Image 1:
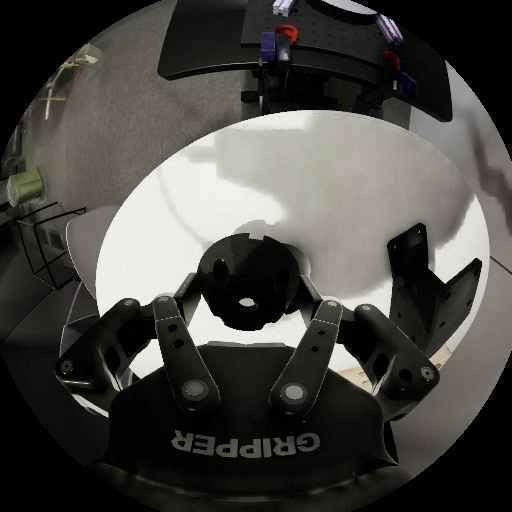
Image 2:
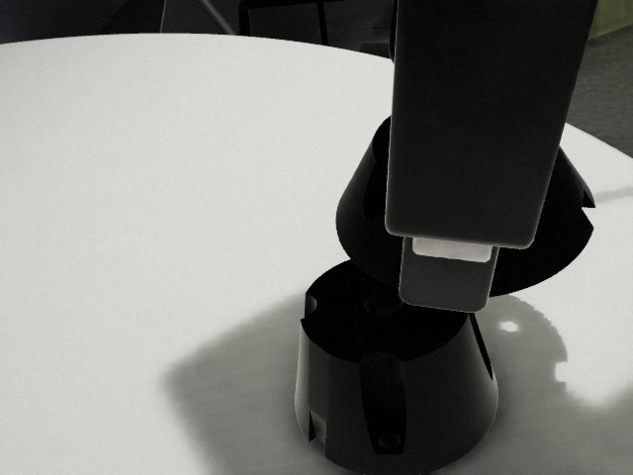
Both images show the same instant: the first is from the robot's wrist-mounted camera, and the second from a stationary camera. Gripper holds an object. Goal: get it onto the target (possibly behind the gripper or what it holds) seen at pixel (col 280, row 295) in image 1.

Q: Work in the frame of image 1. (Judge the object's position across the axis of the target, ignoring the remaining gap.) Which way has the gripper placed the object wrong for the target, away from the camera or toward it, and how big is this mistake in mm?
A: Toward the camera, 21.4 mm.

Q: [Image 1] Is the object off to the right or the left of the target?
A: It's off to the left.

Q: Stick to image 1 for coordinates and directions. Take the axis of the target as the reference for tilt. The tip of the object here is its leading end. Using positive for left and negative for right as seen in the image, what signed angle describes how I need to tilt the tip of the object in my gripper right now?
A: -5°

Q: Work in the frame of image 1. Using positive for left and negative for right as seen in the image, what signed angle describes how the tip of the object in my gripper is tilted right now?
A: 5°
